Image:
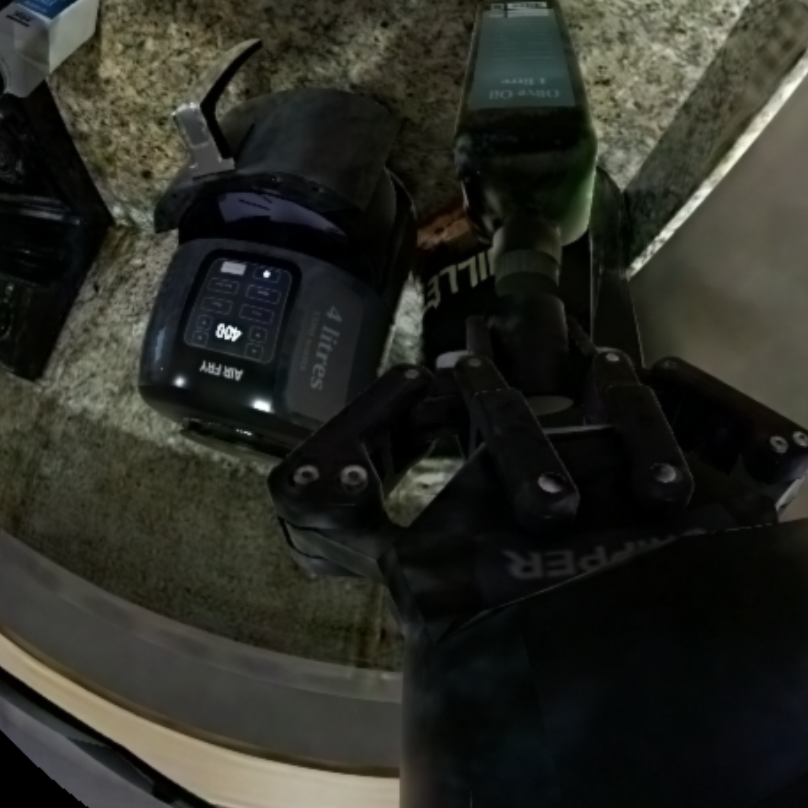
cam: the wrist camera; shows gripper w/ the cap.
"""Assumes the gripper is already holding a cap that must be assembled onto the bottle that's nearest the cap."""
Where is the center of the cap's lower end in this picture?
[523, 311]
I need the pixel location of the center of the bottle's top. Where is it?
[526, 289]
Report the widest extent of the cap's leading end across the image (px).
80 px
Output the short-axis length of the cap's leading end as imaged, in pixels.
36 px
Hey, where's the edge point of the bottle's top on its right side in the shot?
[558, 290]
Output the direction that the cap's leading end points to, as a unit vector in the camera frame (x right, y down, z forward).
[-0.02, -0.89, 0.46]
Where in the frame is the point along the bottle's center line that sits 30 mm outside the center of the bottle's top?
[525, 353]
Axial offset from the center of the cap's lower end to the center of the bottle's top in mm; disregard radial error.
18.6 mm
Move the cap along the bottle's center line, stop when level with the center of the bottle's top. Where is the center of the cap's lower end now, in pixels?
[524, 271]
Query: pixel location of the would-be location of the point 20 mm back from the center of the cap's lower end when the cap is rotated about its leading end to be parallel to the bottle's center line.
[521, 359]
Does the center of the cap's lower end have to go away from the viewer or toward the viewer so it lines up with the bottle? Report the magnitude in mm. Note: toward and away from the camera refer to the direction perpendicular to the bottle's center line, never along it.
away, 13.4 mm
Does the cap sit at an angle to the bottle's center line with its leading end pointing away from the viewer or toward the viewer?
toward
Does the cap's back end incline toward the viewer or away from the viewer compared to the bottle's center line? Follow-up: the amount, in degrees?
away, 4°
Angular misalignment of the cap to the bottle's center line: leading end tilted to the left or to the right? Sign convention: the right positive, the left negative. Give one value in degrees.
-7
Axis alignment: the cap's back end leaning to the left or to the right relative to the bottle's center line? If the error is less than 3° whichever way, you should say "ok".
right
